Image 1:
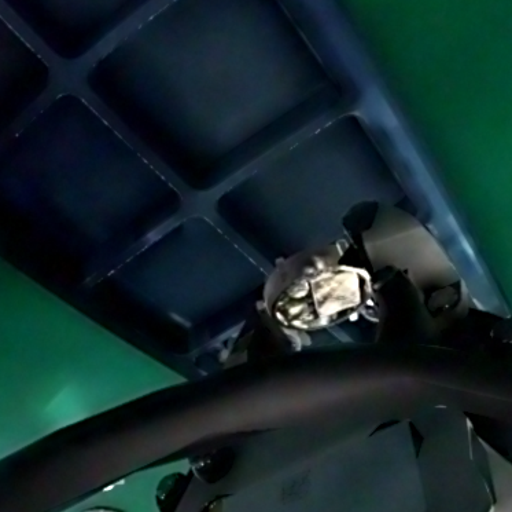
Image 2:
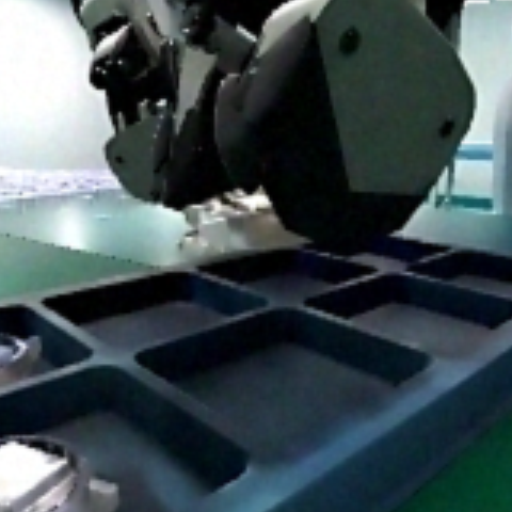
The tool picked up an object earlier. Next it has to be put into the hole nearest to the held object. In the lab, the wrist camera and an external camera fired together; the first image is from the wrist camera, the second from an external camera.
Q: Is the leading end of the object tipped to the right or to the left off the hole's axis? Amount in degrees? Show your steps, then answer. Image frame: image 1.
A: Leading end at [315, 277]
10 mm back along its center line: [323, 301]
If it were straight, that would be at [321, 299]
The difference has a component of 1.0 px to the right
At about 3.03 px/mm, that's 1.0 / 3.03 = 0.3 mm
Its tail end leans asin(0.3 / 10) = 2° that way, so its leading end points to the left
So: Left, 2 degrees
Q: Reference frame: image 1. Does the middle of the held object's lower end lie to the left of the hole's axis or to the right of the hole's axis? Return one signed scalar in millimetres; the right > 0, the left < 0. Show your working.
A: Leading end at [315, 277], hole at [322, 208]
Gap along the axis ≈ 33.8 mm
Pushed straight in, it lands at [295, 215]
Its miss has a component of 27.7 px to the left
Scale that way ≈ 2.59 px/mm
Offset = 27.7 / 2.59 = 10.7 mm
So: -10.7
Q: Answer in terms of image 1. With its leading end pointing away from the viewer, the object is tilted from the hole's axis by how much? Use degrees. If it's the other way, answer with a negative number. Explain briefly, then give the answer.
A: If it were straight, the object would be seen about 48° from end-on
It's seen about 56° from end-on
Its tail end leans 56 - 48 = 8° away from the viewer, so its leading end points toward the viewer
So: -8
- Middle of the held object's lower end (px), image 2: [271, 231]
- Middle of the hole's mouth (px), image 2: [284, 357]
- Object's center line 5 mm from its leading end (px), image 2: [269, 213]
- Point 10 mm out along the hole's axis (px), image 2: [284, 324]
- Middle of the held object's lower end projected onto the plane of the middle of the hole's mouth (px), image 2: [272, 343]
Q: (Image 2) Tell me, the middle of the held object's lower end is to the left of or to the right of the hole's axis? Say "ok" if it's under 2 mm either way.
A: Left
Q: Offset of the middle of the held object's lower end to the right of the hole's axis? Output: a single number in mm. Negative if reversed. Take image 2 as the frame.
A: -3.5
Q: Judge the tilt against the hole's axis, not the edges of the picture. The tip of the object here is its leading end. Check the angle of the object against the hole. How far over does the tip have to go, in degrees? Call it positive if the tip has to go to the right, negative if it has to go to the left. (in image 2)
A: -7°
